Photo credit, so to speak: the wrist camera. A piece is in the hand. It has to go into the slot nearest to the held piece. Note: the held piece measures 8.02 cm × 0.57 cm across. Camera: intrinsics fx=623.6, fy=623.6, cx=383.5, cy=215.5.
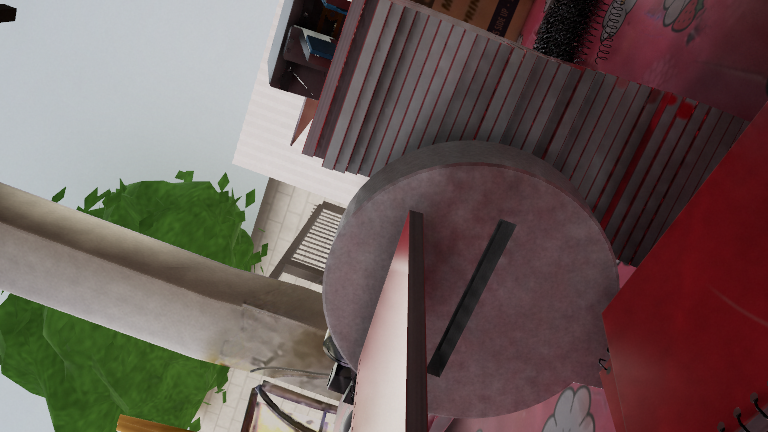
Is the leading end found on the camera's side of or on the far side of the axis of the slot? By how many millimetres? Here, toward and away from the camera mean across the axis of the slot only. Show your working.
Leading end at [388, 292], slot at [468, 302]
Gap along the axis ≈ 6.2 mm
Pushed straight in, it lands at [389, 284]
Its miss has a component of 16.8 px towards the camera
Scale that way ≈ 2.04 px/mm
Offset = 16.8 / 2.04 = 8.2 mm
Answer: Camera's side, 8.2 mm

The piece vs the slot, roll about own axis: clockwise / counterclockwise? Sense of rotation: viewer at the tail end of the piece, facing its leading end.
Counterclockwise

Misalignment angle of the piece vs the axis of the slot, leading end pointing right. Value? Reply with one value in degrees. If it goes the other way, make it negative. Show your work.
Leading end at [388, 292]
50 mm back along its center line: [383, 378]
If it were straight, that would be at [379, 365]
The difference has a component of 3.3 px right
At about 2.89 px/mm, that's 3.3 / 2.89 = 1.1 mm
Its tail end leans asin(1.1 / 50) = 1° that way, so its leading end points left
Answer: -1

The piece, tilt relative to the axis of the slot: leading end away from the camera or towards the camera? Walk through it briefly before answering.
If it were straight, the piece would be seen about 30° from end-on
It's seen about 36° from end-on
Its tail end leans 36 - 30 = 6° away from the camera, so its leading end points towards the camera
Answer: Towards

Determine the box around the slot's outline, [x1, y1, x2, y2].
[424, 218, 516, 377]

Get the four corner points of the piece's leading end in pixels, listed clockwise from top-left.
[409, 209], [423, 213], [371, 362], [358, 360]

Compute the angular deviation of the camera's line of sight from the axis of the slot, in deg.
31 deg

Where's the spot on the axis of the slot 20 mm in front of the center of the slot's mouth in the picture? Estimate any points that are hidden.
[470, 329]

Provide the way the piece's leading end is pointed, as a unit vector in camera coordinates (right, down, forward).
[0.04, -0.49, 0.87]

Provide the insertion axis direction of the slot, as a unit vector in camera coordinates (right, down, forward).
[0.07, -0.39, 0.92]

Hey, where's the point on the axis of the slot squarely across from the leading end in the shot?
[468, 310]
